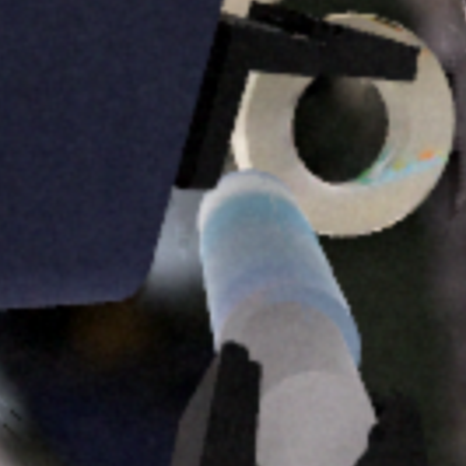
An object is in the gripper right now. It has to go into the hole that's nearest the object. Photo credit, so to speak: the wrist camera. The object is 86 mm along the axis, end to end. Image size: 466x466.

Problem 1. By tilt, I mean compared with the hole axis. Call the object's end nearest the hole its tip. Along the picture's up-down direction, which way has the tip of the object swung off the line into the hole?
Upward
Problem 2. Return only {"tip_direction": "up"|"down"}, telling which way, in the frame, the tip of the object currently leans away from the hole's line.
{"tip_direction": "up"}
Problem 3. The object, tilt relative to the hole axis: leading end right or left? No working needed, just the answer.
right
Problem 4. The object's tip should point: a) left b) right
a
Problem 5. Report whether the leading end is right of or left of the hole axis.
left
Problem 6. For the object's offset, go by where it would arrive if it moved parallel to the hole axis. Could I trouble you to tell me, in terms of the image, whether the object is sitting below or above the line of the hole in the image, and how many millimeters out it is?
Below, 19.3 mm
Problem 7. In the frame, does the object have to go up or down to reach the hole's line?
It has to go up in the frame.
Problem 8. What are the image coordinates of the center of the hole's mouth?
[352, 124]
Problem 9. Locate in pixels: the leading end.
[249, 219]
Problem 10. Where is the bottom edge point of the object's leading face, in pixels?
[248, 268]
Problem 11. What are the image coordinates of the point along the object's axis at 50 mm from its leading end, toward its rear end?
[278, 317]
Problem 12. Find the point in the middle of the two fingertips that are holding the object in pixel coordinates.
[299, 410]
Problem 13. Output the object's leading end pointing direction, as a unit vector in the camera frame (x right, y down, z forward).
[-0.16, -0.28, 0.94]
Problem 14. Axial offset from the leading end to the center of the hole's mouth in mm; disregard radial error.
Unclear from this far: probably 1 to 25 mm. A closer look would help.
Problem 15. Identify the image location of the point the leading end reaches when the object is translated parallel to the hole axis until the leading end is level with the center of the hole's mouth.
[241, 215]
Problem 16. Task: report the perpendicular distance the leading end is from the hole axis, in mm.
31.1 mm
